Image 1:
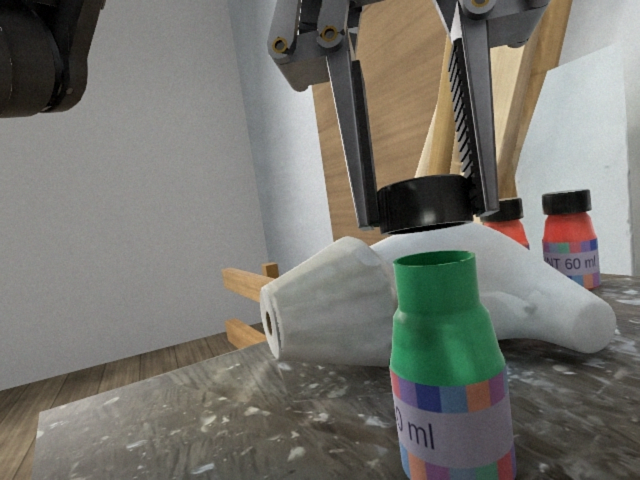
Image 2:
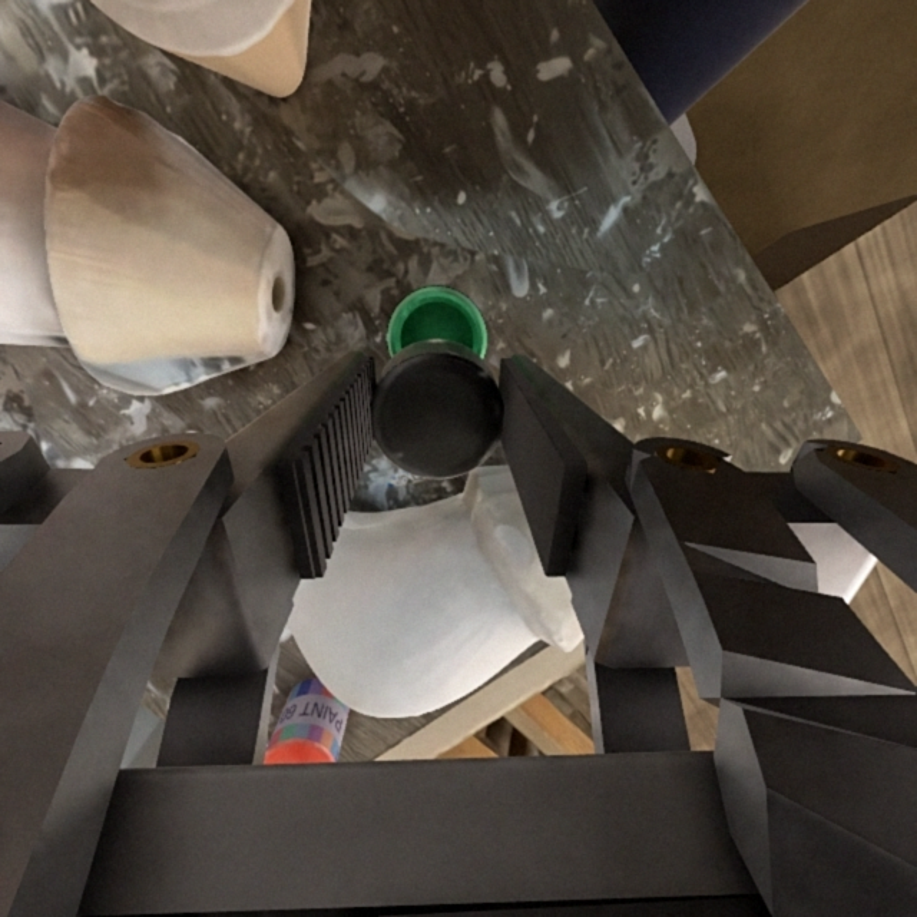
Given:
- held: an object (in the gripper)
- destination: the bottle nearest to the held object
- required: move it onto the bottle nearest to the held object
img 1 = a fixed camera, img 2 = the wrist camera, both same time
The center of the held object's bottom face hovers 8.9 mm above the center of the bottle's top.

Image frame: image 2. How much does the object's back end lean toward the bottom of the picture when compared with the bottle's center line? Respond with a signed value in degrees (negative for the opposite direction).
10.2
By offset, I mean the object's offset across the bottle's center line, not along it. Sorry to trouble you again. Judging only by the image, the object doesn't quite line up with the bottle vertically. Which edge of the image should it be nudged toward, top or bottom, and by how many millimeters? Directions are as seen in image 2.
Top, 16.6 mm
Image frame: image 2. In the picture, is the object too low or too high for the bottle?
It's too low in the picture.
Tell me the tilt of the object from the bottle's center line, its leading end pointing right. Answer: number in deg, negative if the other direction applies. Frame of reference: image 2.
-0.8
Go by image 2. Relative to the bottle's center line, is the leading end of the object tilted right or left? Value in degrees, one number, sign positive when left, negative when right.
0.8
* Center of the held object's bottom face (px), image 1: (425, 228)
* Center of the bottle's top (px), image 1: (433, 257)
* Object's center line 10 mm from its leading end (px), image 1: (422, 203)
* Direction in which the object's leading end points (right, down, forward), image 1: [0.12, 0.99, -0.08]
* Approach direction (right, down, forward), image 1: [0.14, 0.98, 0.10]
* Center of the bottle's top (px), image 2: (436, 341)
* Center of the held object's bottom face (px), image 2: (437, 400)
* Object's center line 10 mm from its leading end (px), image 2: (437, 412)
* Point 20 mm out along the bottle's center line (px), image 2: (436, 342)
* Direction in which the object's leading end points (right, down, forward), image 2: [-0.06, -0.46, 0.88]
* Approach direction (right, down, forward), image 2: [-0.05, -0.30, 0.95]
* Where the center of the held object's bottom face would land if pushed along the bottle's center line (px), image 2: (437, 396)
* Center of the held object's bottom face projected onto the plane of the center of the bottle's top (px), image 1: (428, 250)
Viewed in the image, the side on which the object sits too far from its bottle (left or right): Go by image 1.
Left
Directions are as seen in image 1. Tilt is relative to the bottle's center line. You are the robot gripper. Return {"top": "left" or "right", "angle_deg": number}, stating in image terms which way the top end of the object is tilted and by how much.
{"top": "left", "angle_deg": 1.7}
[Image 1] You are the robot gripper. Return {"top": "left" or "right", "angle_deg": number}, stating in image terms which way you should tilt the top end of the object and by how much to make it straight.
{"top": "right", "angle_deg": 1.7}
